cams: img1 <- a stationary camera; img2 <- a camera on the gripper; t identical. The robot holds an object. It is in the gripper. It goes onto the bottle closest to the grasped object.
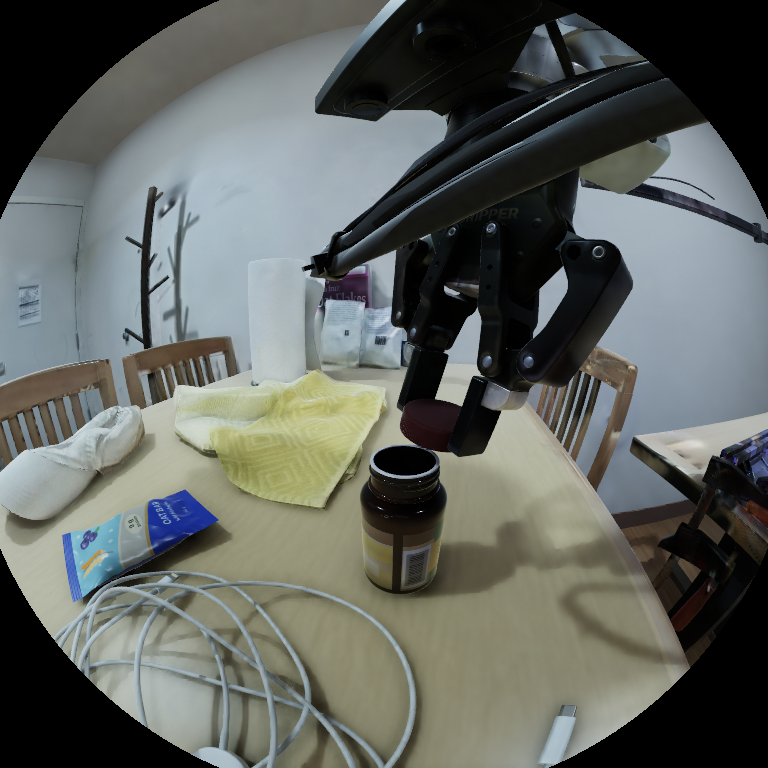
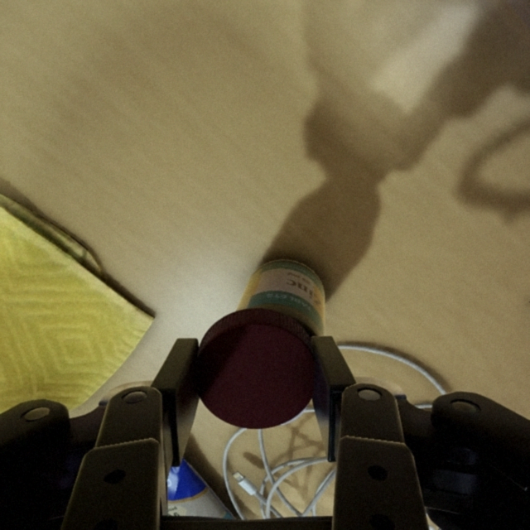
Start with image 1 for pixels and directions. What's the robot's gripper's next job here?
Tilt the object's rear end 8.5° left and 4.4° farther from the camera, pivoting on its leading end. Shift the object 1.6 cm left and 1.5 cm closer to the camera. Then push it straight on.
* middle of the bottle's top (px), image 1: [404, 459]
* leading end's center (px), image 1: [437, 431]
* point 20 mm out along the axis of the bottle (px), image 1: [405, 422]
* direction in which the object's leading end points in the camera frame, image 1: [-0.13, 0.93, 0.33]
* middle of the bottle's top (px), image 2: [265, 392]
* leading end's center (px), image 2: [256, 361]
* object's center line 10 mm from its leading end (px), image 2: [256, 378]
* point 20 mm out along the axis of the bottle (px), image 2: [257, 432]
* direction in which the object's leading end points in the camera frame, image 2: [-0.01, -0.32, 0.95]
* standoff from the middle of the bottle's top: 1.0 cm
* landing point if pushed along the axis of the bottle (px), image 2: [260, 345]
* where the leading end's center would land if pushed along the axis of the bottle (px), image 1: [436, 447]
